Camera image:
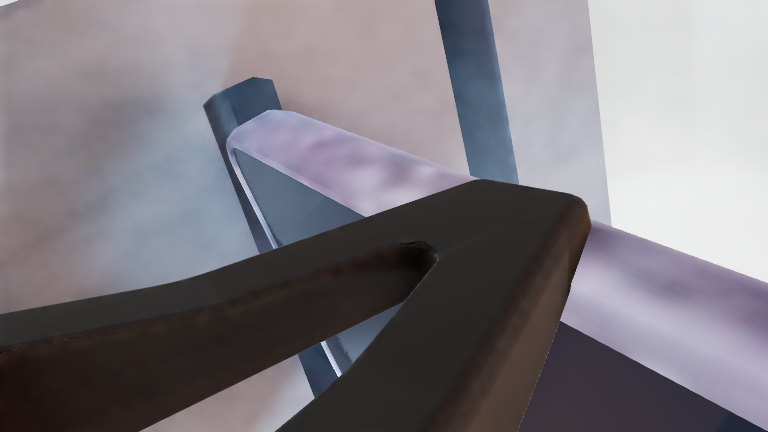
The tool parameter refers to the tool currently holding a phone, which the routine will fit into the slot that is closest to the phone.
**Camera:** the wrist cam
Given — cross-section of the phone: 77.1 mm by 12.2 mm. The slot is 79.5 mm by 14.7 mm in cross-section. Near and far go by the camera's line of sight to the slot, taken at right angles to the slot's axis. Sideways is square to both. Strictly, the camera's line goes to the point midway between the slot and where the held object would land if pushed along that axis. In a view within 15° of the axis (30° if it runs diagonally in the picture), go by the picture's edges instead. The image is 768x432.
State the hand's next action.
Swing the phone's back end 5 deg away from the viewer, pivoting on its leading end. Roll it 5 deg clockwise, as seen from its back end. Shift the phone 2.6 mm toward the viewer. Then slide it straight in.
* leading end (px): (315, 274)
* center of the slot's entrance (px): (297, 259)
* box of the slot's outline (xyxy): [200, 69, 370, 414]
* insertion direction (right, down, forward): [-0.58, -0.28, 0.77]
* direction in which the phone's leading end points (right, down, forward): [-0.51, -0.26, 0.82]
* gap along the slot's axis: 4.6 mm
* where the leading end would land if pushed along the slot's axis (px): (304, 266)
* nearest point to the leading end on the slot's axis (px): (308, 266)
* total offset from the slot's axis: 2.6 mm
